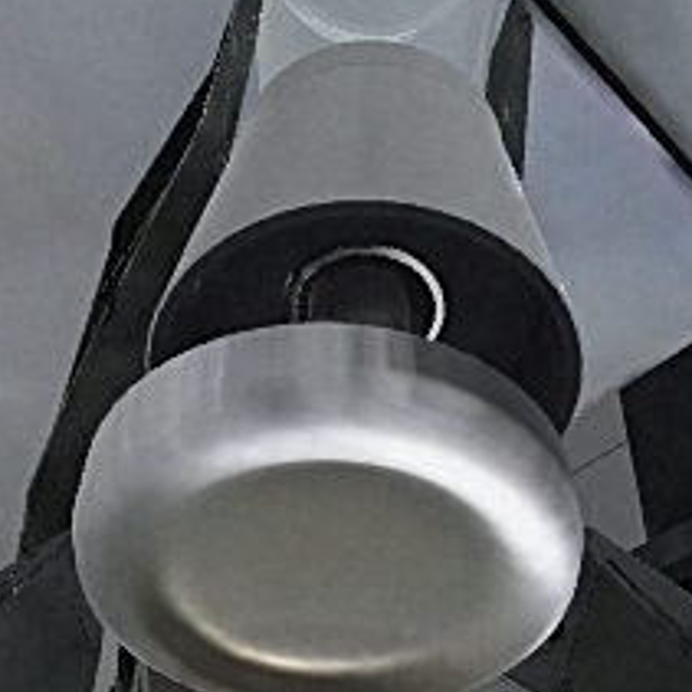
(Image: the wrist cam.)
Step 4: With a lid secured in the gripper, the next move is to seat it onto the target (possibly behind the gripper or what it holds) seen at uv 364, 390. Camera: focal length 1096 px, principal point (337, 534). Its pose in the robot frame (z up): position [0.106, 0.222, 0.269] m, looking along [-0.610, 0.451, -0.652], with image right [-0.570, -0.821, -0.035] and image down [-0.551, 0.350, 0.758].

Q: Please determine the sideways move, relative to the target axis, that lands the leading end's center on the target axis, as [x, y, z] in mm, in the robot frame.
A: [1.3, -6.1, 0.0]
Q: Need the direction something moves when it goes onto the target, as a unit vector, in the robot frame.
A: [0.00, 0.00, -1.00]
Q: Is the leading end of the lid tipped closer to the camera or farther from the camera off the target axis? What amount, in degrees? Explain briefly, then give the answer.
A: If it were straight, the lid would be seen about 48° from end-on
It's seen about 48° from end-on
Its back end leans 48 - 48 = 0°
Final answer: 0°
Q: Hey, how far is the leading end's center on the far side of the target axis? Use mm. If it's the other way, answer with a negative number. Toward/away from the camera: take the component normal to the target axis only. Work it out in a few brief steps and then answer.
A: Leading end at (328, 516), target at (364, 390)
Gap along the axis ≈ 20.1 mm
Pushed straight on, it lands at (334, 412)
Its miss has a component of 24.0 px farther from the camera
Scale that way ≈ 5.16 px/mm
Offset = 24.0 / 5.16 = 4.7 mm
Final answer: 4.7
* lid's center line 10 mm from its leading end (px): (327, 574)
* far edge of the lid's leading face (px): (325, 654)
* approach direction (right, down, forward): [0.04, -0.76, 0.65]
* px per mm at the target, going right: 7.0
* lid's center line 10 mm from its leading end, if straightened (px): (325, 574)
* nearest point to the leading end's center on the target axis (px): (361, 493)
